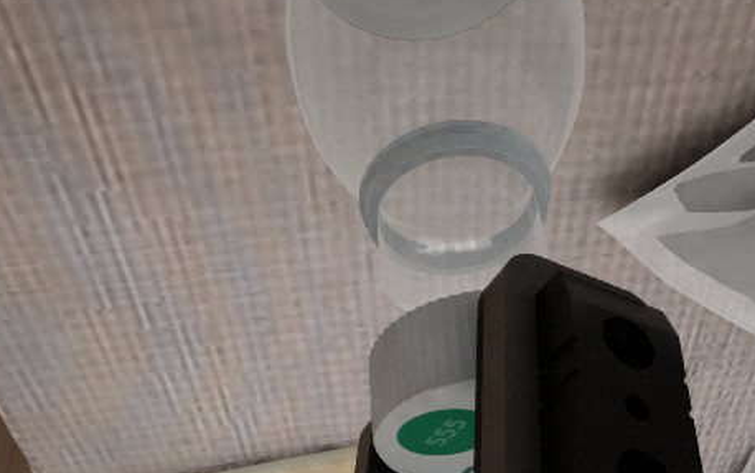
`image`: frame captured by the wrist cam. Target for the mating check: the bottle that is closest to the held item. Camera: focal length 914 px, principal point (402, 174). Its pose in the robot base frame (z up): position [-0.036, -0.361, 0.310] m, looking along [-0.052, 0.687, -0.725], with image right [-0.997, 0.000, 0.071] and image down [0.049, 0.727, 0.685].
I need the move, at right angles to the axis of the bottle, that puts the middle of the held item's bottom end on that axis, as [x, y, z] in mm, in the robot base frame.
[0.1, 2.5, 0.0]
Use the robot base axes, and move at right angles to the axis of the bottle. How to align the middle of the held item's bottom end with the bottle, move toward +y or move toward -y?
+y
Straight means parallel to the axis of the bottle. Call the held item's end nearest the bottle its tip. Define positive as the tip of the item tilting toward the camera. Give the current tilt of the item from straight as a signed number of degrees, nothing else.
4
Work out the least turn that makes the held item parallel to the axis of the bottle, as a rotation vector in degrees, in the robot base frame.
[4, 0, 0]
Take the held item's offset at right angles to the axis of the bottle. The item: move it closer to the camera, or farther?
Farther
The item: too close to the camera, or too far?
Too close
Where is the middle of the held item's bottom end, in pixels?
(480, 352)
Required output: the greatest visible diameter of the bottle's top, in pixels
172
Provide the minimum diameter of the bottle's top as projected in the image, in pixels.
111
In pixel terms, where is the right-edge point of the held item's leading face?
(593, 336)
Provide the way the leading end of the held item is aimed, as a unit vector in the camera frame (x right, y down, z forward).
[-0.08, -0.74, 0.67]
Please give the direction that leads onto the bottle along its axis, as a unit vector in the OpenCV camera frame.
[-0.07, -0.68, 0.73]
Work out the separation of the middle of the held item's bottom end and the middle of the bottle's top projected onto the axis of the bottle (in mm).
17.1
